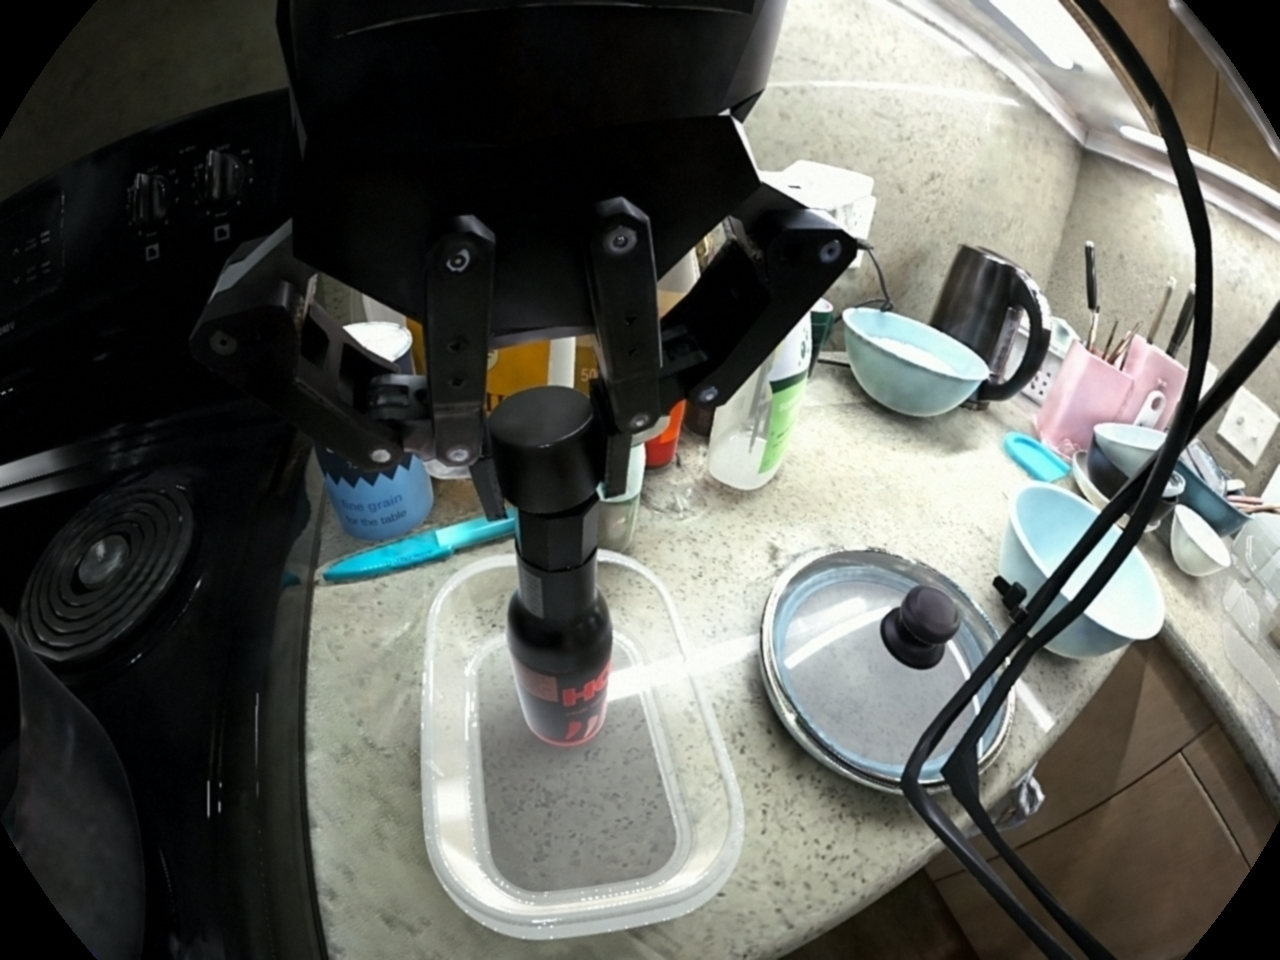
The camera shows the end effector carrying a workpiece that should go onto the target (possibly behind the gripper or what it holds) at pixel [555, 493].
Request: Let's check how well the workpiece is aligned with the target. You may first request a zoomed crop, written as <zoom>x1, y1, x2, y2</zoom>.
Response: <zoom>470, 400, 660, 590</zoom>
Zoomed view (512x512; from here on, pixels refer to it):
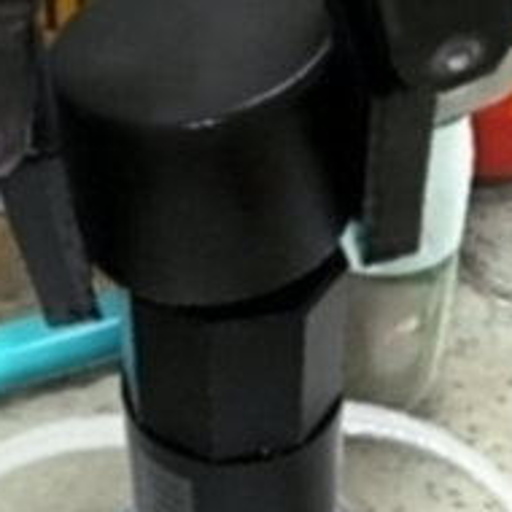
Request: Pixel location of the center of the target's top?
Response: (230,250)
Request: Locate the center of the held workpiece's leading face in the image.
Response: (217,205)
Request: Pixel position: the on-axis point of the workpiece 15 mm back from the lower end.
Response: (202,108)
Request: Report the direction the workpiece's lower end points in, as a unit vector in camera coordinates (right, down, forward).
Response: [0.00, 0.74, 0.68]
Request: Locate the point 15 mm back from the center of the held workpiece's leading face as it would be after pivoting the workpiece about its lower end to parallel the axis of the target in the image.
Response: (217,103)
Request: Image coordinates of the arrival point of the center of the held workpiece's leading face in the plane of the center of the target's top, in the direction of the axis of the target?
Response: (217,227)
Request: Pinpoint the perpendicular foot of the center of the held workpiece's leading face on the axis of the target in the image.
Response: (230,229)
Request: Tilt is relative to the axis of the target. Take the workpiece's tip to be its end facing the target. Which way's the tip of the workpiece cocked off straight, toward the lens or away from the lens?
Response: Away
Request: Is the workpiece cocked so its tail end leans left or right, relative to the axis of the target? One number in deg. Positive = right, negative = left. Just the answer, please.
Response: -7
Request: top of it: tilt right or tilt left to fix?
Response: right
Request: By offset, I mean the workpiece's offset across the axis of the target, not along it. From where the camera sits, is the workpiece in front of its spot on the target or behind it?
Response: behind
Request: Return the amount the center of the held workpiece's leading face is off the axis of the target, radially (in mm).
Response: 5
